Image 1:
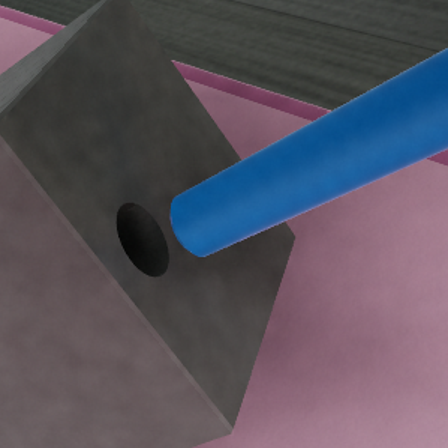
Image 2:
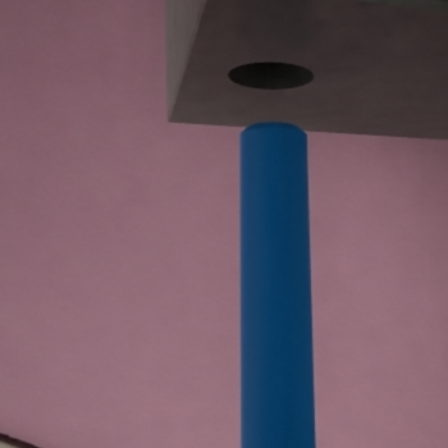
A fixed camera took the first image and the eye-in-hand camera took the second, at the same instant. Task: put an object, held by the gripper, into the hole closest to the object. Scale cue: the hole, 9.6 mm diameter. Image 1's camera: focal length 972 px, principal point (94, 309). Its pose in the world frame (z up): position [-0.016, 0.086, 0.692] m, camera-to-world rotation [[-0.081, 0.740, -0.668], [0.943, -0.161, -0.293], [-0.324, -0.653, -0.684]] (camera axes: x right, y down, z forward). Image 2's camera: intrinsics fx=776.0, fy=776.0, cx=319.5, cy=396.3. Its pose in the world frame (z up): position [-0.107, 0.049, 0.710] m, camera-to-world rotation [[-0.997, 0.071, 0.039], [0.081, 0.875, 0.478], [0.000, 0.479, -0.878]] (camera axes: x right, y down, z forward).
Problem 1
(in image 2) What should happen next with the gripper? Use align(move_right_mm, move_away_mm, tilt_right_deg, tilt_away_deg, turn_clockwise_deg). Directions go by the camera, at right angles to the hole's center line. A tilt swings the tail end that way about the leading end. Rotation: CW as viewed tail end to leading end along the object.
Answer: align(-0.2, -1.5, 0, -1, 0)
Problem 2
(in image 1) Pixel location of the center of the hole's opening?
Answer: (143, 239)
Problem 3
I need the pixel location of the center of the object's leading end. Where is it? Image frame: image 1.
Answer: (185, 228)
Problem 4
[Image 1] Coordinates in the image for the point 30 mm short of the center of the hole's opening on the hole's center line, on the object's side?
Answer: (367, 122)
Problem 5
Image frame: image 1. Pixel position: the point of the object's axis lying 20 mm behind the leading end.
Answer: (337, 154)
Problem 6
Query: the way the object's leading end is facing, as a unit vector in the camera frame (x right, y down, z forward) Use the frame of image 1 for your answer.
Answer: [-0.74, 0.35, 0.57]
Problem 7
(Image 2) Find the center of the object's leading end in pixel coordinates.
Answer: (273, 128)
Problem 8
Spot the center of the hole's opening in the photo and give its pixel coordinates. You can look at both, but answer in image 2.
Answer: (271, 76)
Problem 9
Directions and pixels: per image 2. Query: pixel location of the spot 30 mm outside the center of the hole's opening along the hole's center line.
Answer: (273, 343)
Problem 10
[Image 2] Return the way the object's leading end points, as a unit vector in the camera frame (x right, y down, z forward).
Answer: [-0.01, -0.99, -0.11]
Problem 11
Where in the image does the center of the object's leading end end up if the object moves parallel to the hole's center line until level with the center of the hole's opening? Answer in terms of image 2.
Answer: (272, 80)
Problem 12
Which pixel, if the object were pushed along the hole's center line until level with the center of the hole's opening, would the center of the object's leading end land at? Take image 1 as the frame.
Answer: (151, 246)
